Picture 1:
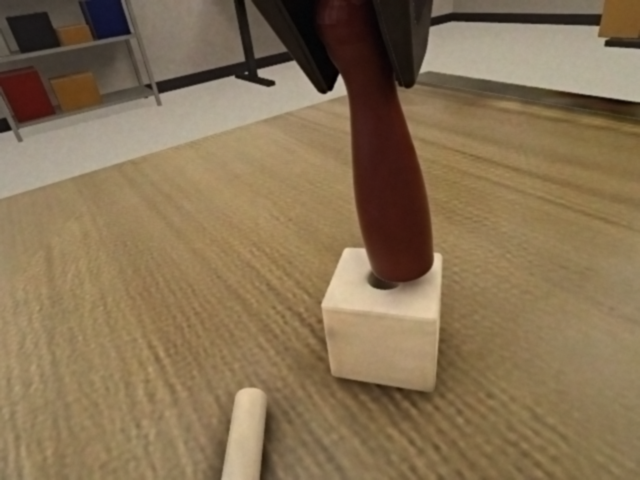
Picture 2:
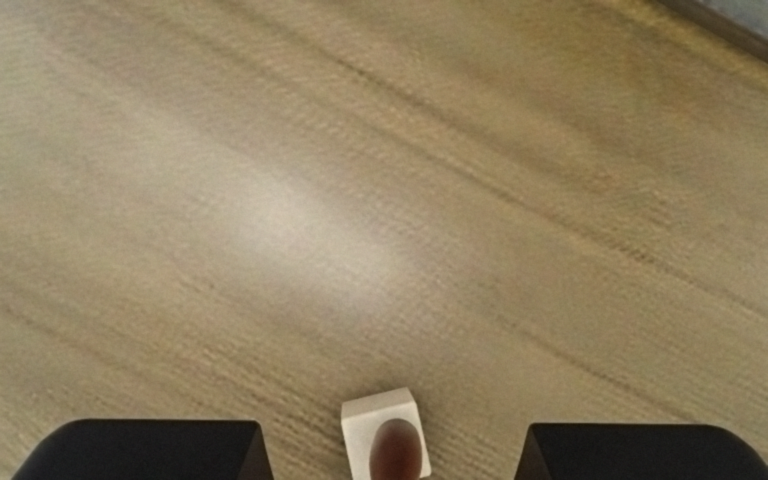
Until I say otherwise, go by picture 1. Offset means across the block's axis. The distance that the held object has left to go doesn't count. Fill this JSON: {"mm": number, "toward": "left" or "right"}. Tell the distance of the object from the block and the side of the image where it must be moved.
{"mm": 4.9, "toward": "left"}
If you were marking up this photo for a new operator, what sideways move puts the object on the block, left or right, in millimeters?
Left, 4.9 mm
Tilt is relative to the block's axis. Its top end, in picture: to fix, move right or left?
right
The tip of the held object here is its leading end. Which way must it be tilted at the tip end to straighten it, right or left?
left
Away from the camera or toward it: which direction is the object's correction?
Toward the camera.
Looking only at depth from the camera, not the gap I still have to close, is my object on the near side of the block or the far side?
It's on the far side.
